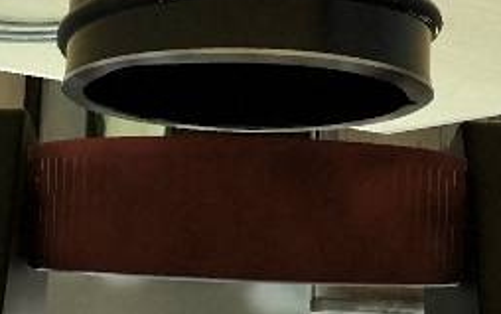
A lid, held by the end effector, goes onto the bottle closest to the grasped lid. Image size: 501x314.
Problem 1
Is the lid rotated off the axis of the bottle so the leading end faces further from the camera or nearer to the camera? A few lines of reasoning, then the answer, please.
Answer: If it were straight, the lid would be seen about 82° from end-on
It's seen about 85° from end-on
Its rear end leans 85 - 82 = 3° further from the camera, so its leading end points nearer to the camera
Answer: Nearer

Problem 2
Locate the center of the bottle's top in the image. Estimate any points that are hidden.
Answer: (244, 101)

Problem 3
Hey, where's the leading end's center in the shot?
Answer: (244, 158)

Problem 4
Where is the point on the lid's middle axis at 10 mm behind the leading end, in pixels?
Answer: (241, 265)

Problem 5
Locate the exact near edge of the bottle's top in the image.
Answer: (245, 56)

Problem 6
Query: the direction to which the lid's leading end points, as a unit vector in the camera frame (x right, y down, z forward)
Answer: [0.04, -1.00, 0.06]

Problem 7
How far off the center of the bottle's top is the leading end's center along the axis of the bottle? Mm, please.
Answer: 5.6 mm

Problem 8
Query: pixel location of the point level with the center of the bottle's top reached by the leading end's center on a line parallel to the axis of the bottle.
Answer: (246, 100)

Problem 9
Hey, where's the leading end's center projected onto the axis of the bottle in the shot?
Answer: (242, 159)
